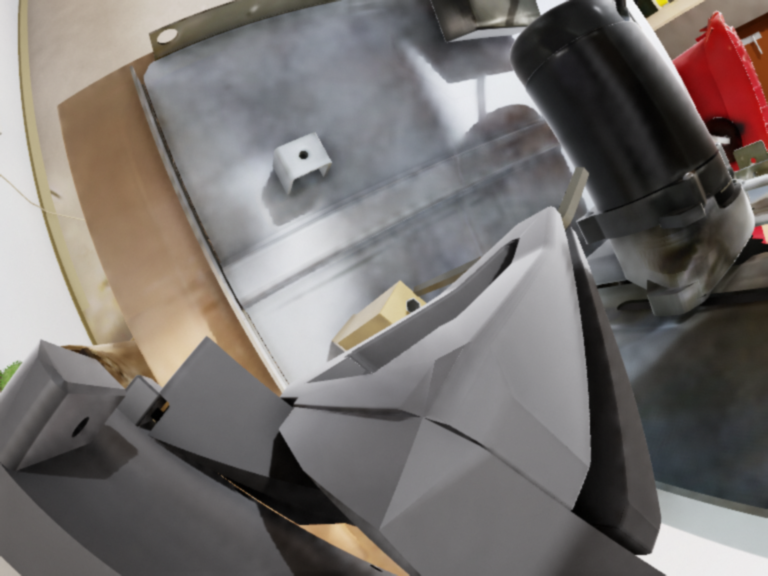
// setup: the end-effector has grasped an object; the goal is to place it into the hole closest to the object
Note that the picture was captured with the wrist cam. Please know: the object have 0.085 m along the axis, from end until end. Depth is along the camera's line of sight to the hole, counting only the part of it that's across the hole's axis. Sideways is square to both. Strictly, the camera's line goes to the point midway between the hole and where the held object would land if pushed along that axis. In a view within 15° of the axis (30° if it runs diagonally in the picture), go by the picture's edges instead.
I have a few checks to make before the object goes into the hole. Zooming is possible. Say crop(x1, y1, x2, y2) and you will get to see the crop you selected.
crop(370, 250, 470, 350)
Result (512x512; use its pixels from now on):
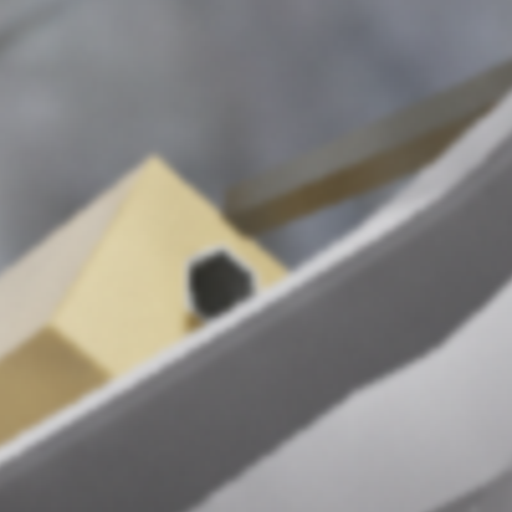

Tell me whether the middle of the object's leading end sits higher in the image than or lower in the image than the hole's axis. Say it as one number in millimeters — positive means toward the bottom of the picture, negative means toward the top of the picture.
-5

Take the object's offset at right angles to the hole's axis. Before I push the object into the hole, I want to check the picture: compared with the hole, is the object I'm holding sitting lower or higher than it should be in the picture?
higher

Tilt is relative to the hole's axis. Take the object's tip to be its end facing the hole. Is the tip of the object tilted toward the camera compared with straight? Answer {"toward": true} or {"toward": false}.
{"toward": false}

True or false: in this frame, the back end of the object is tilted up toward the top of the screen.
False

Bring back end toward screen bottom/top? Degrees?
Toward screen top, 6°
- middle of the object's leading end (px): [247, 210]
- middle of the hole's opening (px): [222, 290]
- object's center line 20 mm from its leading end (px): [365, 158]
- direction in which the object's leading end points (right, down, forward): [-0.38, 0.21, 0.90]
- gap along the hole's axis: 8 mm
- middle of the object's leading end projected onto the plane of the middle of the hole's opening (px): [198, 243]
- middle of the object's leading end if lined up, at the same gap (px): [272, 257]
